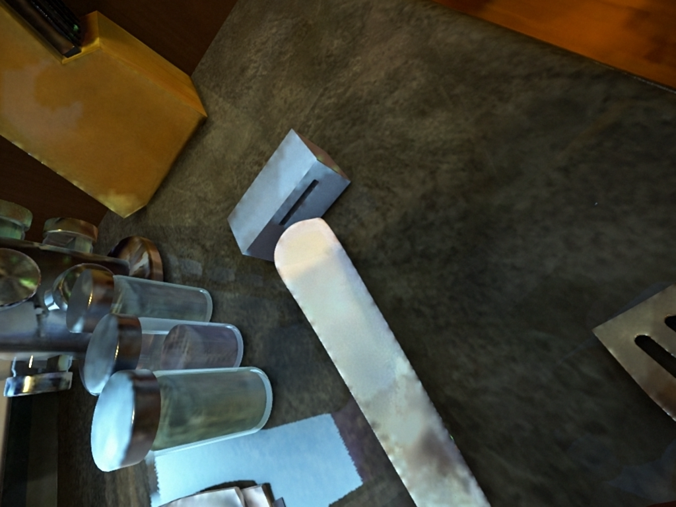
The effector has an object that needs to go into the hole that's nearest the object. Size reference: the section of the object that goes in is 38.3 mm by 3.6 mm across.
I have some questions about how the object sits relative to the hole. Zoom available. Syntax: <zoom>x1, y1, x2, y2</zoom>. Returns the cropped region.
<zoom>110, 120, 440, 450</zoom>
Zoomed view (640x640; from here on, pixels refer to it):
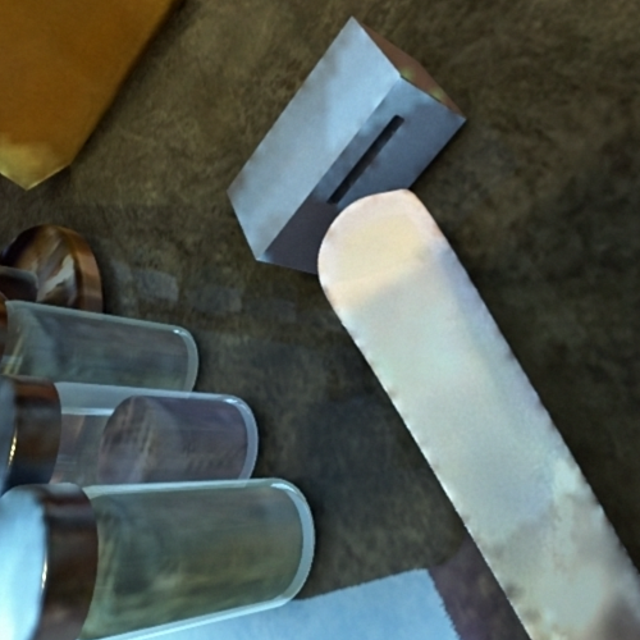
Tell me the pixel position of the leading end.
[352, 207]
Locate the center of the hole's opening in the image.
[364, 162]
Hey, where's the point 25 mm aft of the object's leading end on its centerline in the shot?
[384, 262]
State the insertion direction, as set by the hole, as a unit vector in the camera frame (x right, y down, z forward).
[-0.47, -0.69, 0.56]
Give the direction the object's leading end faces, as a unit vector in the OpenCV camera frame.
[-0.46, -0.68, 0.58]
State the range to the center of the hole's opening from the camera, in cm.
21.3 cm
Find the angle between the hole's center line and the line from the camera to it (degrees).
45
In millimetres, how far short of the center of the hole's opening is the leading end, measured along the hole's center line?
18.6 mm
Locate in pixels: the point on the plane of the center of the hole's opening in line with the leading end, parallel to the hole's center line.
[330, 171]
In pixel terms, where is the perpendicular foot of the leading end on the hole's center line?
[387, 197]
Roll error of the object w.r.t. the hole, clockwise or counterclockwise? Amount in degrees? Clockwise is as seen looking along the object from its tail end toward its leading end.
21° clockwise
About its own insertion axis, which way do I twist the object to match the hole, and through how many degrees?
Counterclockwise, through 21 degrees.
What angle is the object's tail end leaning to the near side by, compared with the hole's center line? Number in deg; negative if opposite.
1
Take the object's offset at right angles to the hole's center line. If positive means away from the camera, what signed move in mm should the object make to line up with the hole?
+4.6 mm
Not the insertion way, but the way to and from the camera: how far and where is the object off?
4.6 mm too close to the camera
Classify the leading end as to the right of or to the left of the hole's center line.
Left
